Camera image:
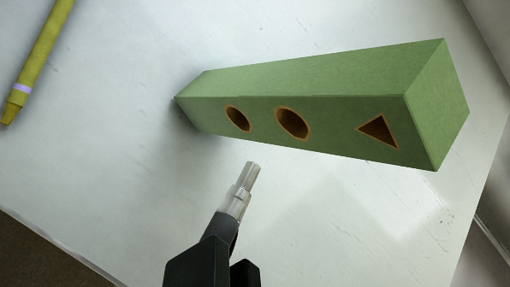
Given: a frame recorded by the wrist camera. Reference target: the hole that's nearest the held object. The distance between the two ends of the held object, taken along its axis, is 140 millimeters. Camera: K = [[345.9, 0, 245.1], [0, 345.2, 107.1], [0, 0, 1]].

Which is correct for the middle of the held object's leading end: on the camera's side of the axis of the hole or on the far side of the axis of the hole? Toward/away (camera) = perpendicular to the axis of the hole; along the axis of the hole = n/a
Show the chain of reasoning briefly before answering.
Leading end at (253, 165), hole at (292, 123)
Gap along the axis ≈ 23.5 mm
Pushed straight in, it lands at (289, 124)
Its miss has a component of 2.5 px away from the camera
Scale that way ≈ 1.18 px/mm
Offset = 2.5 / 1.18 = 2.1 mm
Final answer: far side

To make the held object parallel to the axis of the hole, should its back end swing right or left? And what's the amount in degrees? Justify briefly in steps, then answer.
Leading end at (253, 165)
20 mm back along its center line: (230, 212)
If it were straight, that would be at (218, 204)
The difference has a component of 13.9 px right
At about 2.84 px/mm, that's 13.9 / 2.84 = 4.9 mm
Its back end leans asin(4.9 / 20) = 14° that way, so its leading end points left
Final answer: left, 14°

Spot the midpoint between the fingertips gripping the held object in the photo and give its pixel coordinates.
(212, 266)

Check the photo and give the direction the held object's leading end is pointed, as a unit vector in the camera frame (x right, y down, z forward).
[0.43, -0.77, 0.48]
